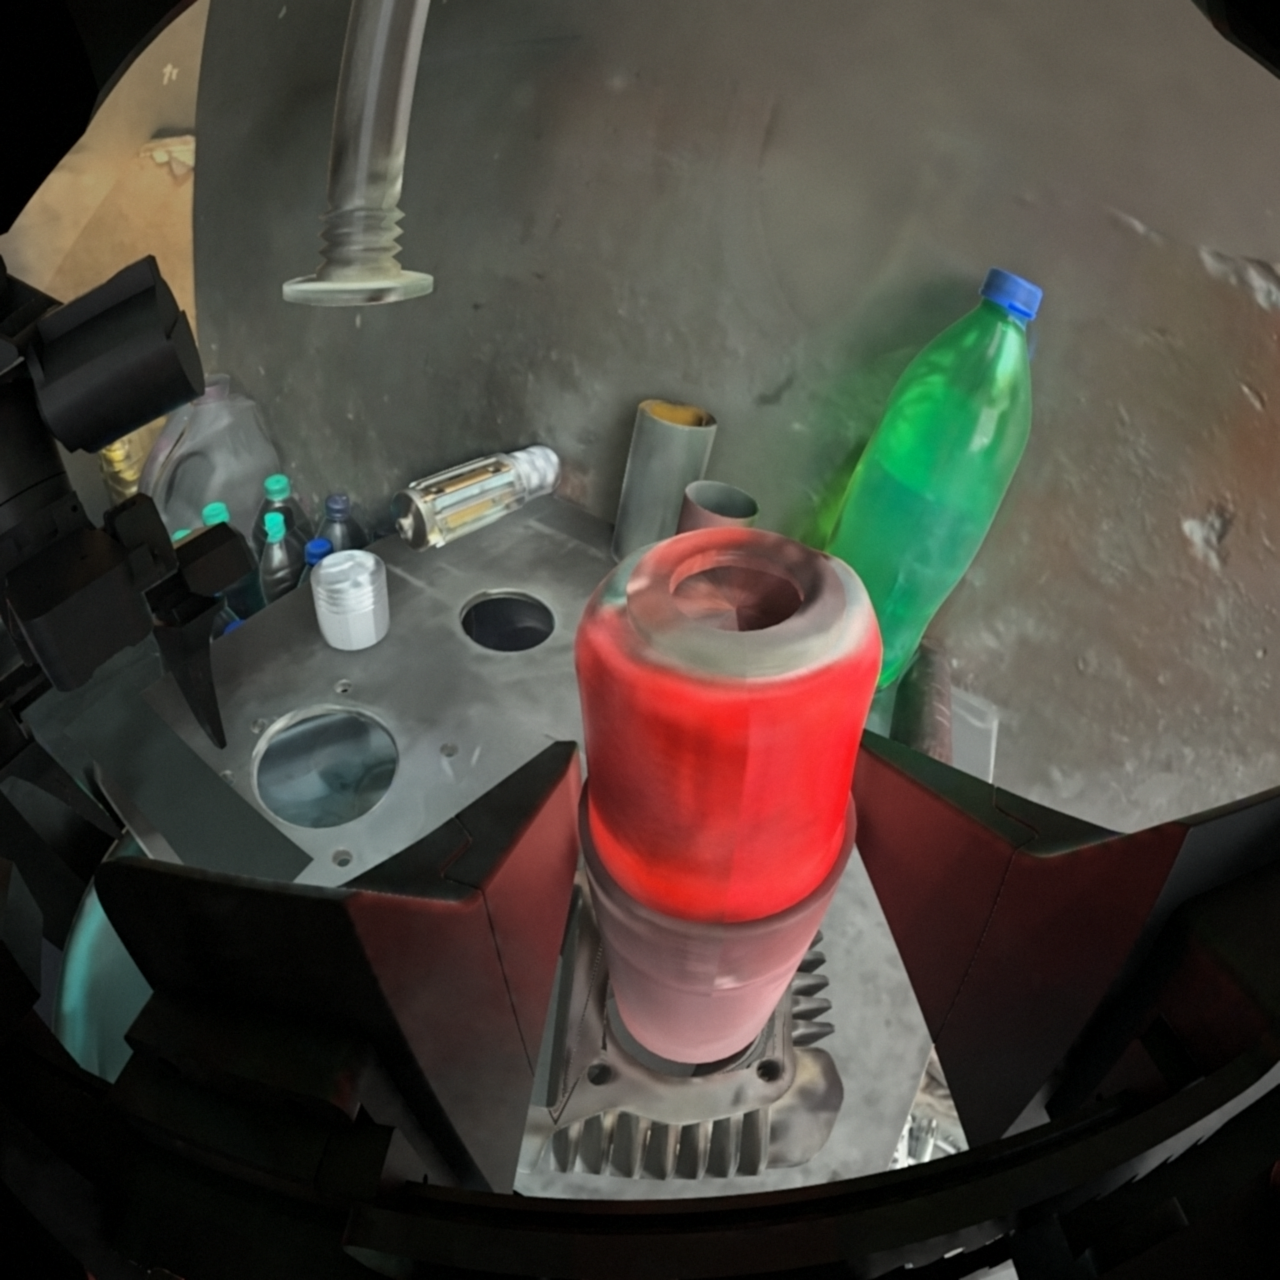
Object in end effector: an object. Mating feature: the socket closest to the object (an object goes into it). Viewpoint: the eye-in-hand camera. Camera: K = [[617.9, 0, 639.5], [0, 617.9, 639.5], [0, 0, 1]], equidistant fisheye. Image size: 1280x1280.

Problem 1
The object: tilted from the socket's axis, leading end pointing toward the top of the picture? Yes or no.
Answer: no

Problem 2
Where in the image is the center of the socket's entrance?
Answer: (686, 1002)

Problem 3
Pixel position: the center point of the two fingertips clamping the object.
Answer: (701, 764)

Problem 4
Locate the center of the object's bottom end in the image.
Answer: (695, 989)

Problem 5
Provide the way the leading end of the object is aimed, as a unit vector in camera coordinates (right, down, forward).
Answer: [0.03, 0.77, 0.63]

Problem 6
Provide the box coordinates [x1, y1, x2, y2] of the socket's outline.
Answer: [608, 933, 760, 1076]

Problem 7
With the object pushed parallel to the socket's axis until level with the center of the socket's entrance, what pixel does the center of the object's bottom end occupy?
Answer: (688, 996)

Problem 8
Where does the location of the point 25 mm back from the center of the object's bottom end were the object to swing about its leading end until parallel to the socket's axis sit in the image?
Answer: (720, 962)

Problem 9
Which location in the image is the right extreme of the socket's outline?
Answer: (761, 1002)

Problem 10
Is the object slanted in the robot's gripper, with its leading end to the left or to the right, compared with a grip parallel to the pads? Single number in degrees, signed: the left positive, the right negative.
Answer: 0

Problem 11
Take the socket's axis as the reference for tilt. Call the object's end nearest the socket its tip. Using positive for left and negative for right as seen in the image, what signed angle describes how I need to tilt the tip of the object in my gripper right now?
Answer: 13°

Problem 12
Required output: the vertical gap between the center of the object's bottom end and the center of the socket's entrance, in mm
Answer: 8.1

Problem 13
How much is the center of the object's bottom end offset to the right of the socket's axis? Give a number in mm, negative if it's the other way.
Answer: +0.5

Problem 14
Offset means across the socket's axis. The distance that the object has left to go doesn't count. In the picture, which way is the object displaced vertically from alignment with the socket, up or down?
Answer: Up
